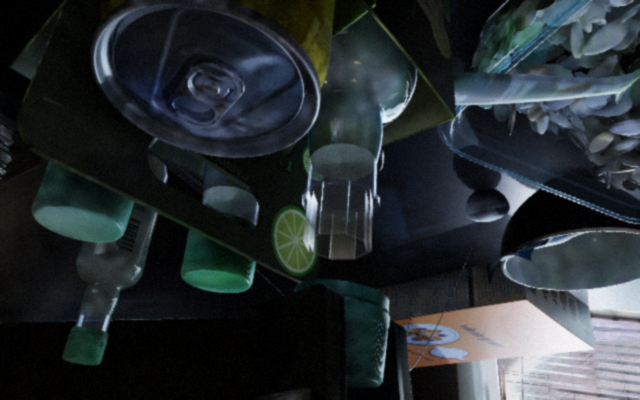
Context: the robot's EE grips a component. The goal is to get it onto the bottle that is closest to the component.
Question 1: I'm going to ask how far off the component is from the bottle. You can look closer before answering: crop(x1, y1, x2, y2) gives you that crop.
crop(230, 140, 440, 350)
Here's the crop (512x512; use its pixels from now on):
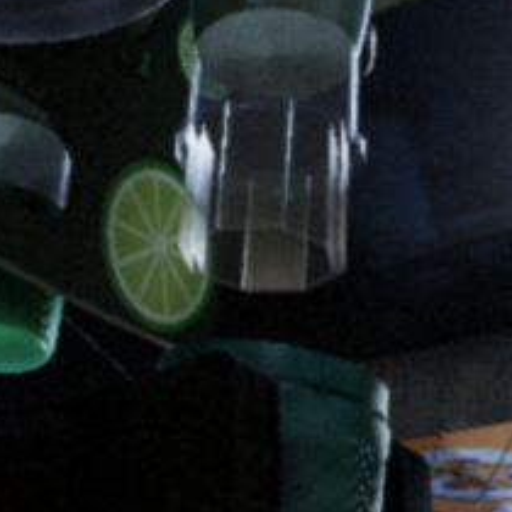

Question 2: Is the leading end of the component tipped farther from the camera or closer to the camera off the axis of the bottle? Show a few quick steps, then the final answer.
If it were straight, the component would be seen about 71° from end-on
It's seen about 73° from end-on
Its tail end leans 73 - 71 = 2° farther from the camera, so its leading end points closer to the camera
So: Closer

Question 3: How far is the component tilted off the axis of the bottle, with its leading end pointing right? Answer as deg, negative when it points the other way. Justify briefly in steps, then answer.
Leading end at [272, 379]
10 mm back along its center line: [260, 472]
If it were straight, that would be at [266, 472]
The difference has a component of 6.7 px left
At about 9.65 px/mm, that's 6.7 / 9.65 = 0.7 mm
Its tail end leans asin(0.7 / 10) = 4° that way, so its leading end points right
So: 4

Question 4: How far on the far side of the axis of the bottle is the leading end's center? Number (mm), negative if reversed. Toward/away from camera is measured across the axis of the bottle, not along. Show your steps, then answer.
Leading end at [272, 379], bottle at [262, 260]
Gap along the axis ≈ 18.5 mm
Pushed straight on, it lands at [281, 225]
Its miss has a component of 35.8 px closer to the camera
Scale that way ≈ 3.6 px/mm
Offset = 35.8 / 3.6 = 9.9 mm
So: -9.9

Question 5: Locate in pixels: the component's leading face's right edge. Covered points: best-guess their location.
[388, 395]

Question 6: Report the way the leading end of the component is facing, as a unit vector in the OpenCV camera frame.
[0.15, -0.88, 0.46]
